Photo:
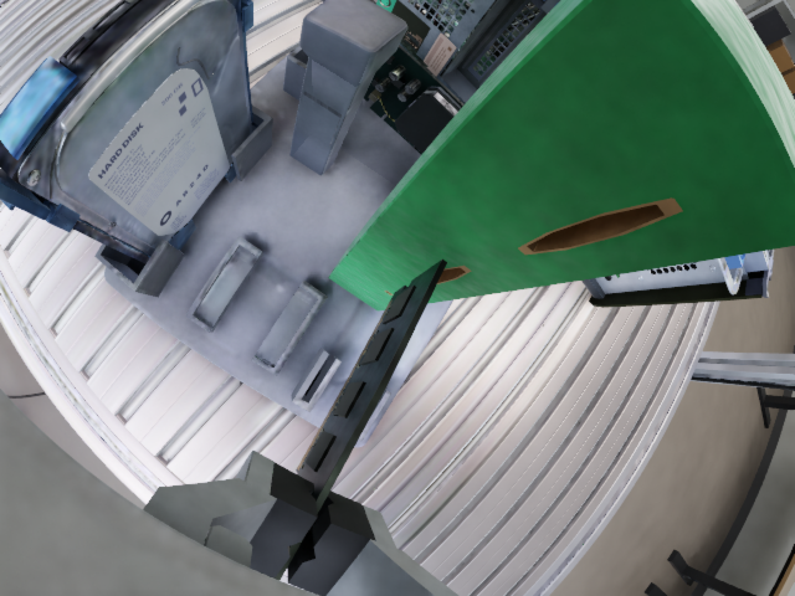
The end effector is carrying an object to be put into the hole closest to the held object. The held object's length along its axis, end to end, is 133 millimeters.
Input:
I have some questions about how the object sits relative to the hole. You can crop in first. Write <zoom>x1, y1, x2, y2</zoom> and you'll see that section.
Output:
<zoom>200, 100, 610, 510</zoom>
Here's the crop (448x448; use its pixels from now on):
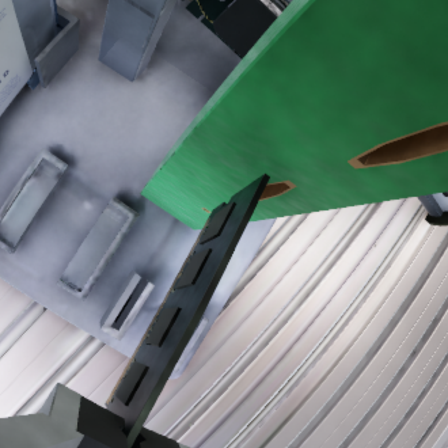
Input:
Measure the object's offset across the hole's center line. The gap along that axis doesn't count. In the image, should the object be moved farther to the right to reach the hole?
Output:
Yes
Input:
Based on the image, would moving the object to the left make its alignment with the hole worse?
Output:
Yes
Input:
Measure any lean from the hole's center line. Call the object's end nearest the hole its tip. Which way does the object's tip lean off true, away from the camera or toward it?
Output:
Away
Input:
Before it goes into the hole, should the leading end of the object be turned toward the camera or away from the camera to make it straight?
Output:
toward
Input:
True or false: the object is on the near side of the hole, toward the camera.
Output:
True
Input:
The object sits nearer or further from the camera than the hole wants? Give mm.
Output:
Nearer, 12.3 mm.
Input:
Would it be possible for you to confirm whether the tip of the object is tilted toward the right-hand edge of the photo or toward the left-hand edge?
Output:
It is tilted toward the left-hand edge.
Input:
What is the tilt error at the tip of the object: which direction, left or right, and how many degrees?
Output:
Left, 3.7°
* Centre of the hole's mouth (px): (262, 192)
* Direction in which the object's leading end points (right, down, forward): [0.44, -0.80, 0.42]
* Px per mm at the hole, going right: 3.5
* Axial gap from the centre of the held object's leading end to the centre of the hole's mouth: 8.1 mm
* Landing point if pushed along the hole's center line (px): (253, 169)
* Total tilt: 13.1°
